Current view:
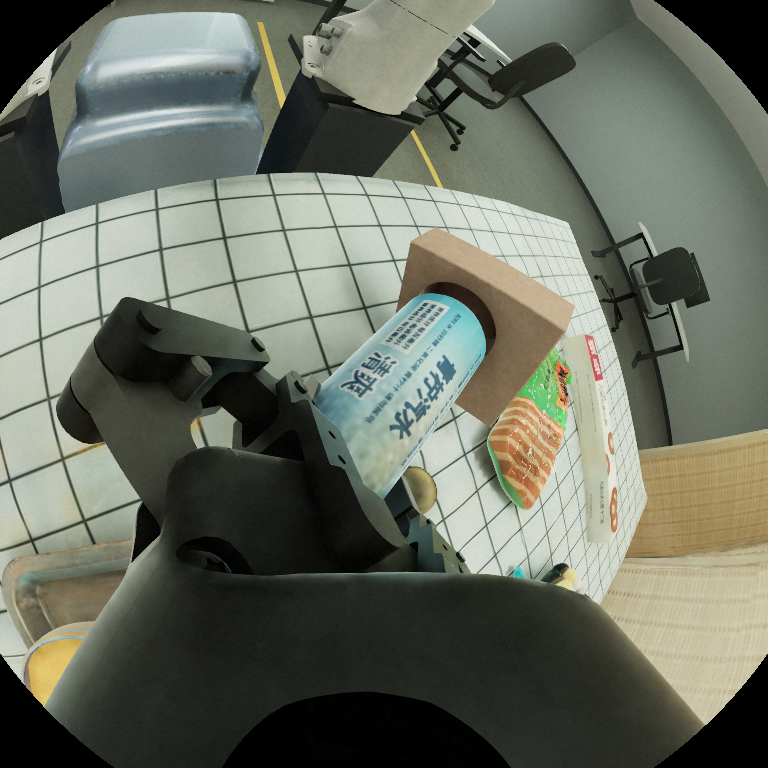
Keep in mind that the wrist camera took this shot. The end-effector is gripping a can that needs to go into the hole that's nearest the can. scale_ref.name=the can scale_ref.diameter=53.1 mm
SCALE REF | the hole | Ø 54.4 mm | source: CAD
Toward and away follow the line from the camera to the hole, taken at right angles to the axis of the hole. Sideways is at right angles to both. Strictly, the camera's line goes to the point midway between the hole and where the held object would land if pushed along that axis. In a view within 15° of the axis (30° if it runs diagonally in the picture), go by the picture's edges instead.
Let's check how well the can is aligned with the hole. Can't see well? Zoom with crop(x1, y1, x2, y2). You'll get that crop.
crop(270, 200, 540, 470)
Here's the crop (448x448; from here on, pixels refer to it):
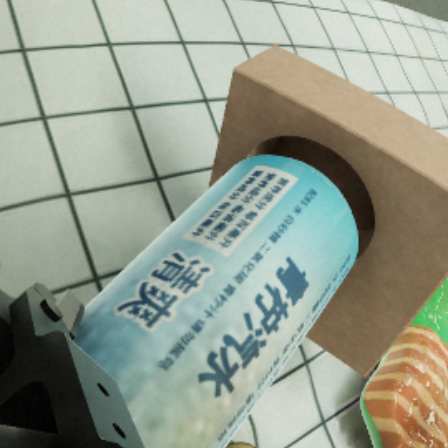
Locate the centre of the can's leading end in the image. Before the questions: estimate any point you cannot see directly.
(294, 214)
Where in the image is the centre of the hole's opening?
(304, 205)
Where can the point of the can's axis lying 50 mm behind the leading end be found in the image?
(214, 308)
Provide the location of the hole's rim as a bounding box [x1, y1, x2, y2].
[240, 135, 374, 267]
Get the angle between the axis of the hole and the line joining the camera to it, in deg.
43°
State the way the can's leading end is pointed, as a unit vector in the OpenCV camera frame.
[0.59, -0.65, 0.49]
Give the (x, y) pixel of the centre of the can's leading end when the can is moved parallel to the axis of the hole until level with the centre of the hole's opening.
(304, 203)
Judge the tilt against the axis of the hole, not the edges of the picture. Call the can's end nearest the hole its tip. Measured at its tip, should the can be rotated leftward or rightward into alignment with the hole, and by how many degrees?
Rightward, 2°
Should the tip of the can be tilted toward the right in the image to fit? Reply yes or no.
yes
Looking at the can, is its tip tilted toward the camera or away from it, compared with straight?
toward
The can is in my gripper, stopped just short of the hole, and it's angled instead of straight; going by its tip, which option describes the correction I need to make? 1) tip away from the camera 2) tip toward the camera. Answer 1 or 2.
1
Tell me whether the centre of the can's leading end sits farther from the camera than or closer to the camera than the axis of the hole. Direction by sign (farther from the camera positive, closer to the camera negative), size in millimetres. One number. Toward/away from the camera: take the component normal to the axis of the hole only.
-0.6
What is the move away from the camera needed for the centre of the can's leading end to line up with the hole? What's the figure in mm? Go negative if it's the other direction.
0.6
